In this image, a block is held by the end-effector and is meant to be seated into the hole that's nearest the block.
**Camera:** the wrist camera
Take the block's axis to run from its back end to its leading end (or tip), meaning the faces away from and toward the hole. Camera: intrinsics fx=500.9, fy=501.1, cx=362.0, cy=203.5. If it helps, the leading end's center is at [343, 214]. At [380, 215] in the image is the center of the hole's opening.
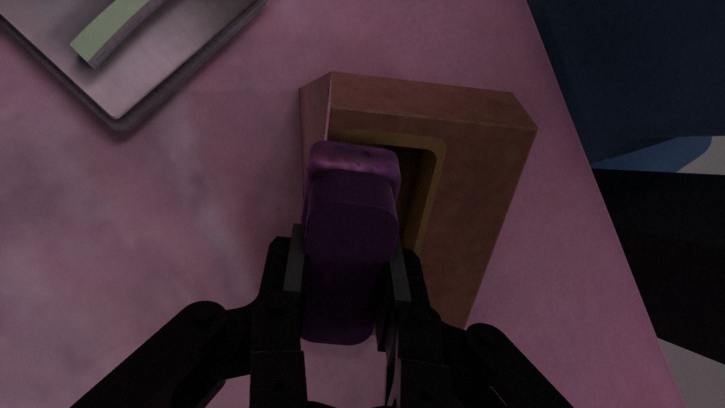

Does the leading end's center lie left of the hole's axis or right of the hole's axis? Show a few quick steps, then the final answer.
Leading end at [343, 214], hole at [380, 215]
Gap along the axis ≈ 9.2 mm
Pushed straight in, it lands at [342, 201]
Its miss has a component of 36.2 px left
Scale that way ≈ 2.4 px/mm
Offset = 36.2 / 2.4 = 15.1 mm
=> Left
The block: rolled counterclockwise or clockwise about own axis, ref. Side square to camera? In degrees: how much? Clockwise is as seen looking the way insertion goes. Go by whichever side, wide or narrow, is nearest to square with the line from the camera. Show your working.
Across its leading end, its midline runs from [302, 210] to [382, 219]
Square to the camera, that would run from [302, 215] to [383, 213]
So it's rolled about 10° clockwise
=> Clockwise, 10 deg
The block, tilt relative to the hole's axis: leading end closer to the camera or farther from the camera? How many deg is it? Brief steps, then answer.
If it were straight, the block would be seen about 36° from end-on
It's seen about 33° from end-on
Its back end leans 36 - 33 = 3° closer to the camera, so its leading end points farther from the camera
=> Farther, 3 deg
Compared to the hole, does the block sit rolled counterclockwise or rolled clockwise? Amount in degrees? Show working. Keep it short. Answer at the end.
Across its leading end, its midline runs from [302, 210] to [382, 219]
Matched to the hole, that would run from [302, 211] to [382, 218]
So it's rolled about 2° clockwise
=> Clockwise, 2 deg
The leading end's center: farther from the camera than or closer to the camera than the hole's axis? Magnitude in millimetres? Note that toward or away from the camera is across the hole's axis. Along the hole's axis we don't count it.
Closer, 8.3 mm
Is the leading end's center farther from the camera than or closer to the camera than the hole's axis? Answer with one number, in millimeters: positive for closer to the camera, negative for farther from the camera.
8.3
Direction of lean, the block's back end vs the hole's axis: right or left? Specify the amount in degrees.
0 deg
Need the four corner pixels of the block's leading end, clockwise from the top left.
[312, 136], [399, 149], [368, 279], [294, 272]
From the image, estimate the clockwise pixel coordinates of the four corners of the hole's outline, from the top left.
[347, 141], [439, 150], [407, 276], [329, 270]
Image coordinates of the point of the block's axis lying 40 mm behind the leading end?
[344, 280]
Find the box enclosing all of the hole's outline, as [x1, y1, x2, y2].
[329, 141, 439, 276]
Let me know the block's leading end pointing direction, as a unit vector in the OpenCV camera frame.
[-0.05, -0.52, 0.85]
